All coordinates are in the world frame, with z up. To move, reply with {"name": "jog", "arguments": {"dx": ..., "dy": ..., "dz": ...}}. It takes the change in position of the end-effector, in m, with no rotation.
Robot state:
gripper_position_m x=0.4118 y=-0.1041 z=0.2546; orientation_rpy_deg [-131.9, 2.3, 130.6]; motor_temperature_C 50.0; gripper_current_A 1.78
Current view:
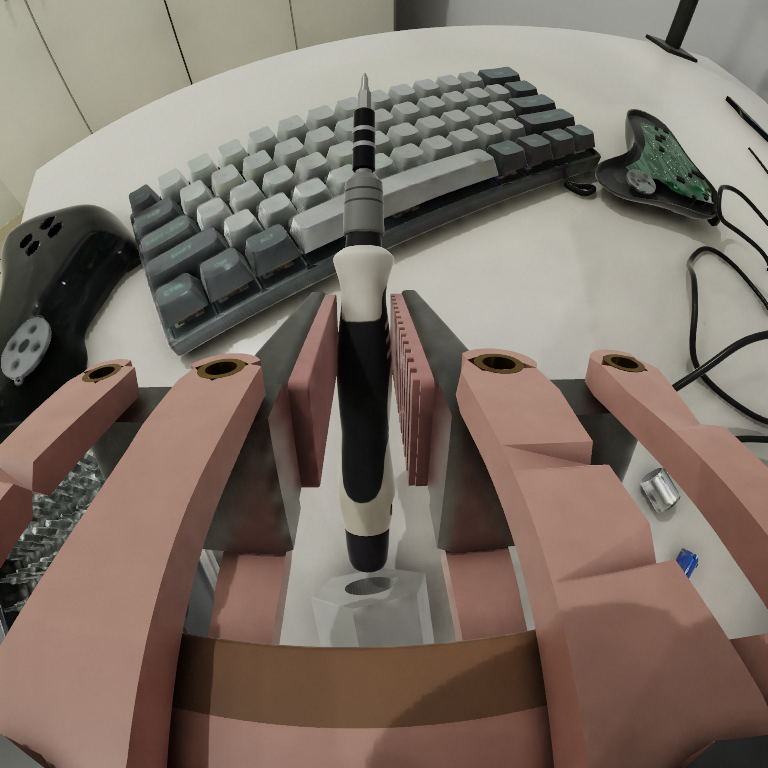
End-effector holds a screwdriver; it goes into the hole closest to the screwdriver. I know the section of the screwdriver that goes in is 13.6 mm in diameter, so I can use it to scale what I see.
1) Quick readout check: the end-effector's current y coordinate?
-0.1041 m
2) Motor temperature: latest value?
50.0 C
